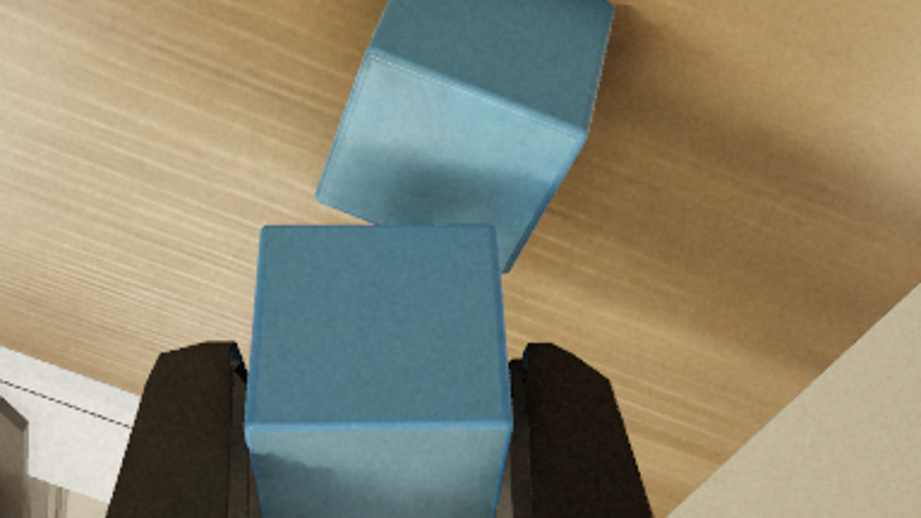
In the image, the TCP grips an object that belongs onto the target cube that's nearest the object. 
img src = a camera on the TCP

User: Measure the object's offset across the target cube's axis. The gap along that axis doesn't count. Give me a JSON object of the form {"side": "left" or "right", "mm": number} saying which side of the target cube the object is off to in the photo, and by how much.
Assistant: {"side": "left", "mm": 2.8}

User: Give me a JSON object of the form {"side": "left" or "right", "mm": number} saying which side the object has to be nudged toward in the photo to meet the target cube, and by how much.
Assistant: {"side": "right", "mm": 2.8}

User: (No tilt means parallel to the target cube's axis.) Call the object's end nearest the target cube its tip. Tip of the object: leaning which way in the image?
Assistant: Left

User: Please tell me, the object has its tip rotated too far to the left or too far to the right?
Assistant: Too far to the left.

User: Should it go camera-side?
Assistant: Yes.

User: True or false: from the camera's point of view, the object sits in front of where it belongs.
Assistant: False

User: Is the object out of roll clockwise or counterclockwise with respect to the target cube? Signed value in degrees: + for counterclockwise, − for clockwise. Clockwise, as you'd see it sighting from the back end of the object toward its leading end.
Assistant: 15

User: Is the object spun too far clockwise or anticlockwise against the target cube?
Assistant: anticlockwise

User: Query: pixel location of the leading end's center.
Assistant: [379, 291]

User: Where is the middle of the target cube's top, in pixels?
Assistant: [440, 173]

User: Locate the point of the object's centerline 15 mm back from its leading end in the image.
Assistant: [380, 389]

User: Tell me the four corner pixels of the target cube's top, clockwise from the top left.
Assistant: [360, 46], [591, 136], [507, 280], [309, 205]

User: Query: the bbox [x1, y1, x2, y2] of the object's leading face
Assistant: [259, 221, 497, 352]

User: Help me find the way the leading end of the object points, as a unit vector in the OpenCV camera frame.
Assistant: [-0.03, -0.79, 0.62]

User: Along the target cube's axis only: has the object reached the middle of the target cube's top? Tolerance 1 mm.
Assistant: no

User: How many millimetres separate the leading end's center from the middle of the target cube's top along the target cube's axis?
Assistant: 14.2 mm

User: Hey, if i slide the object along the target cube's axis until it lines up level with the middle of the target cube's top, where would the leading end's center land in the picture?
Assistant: [405, 215]

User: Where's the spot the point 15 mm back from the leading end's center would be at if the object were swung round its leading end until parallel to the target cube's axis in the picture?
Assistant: [348, 383]
